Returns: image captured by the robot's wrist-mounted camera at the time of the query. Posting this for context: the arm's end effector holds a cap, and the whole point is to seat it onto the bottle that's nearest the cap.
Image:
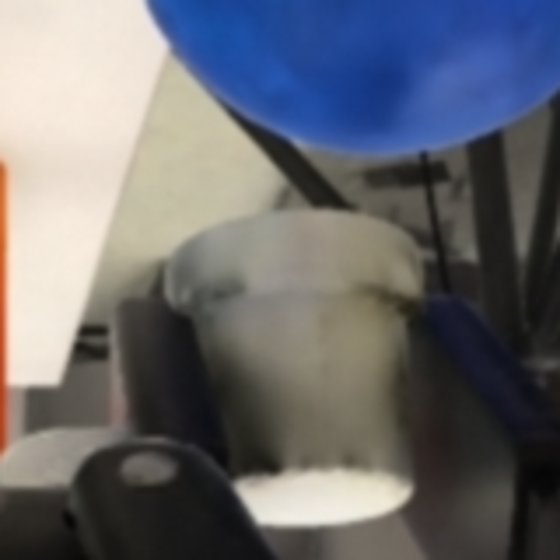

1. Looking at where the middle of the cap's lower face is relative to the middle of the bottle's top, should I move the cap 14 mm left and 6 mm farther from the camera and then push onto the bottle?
No. That move goes the wrong way. Tilt the cap's rear end 4° farther from the camera, pivoting on its leading end. Move the cap 14 mm right and 6 mm farther from the camera. Then guide it straight on.
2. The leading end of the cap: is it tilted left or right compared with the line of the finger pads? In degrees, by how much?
Right, 1°
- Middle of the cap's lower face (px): (290, 262)
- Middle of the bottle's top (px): (422, 132)
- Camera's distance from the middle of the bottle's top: 17.8 cm
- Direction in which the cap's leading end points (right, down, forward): [0.01, -0.90, 0.43]
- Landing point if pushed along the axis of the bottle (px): (281, 122)
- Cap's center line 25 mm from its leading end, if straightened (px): (305, 506)
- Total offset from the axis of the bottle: 16 mm
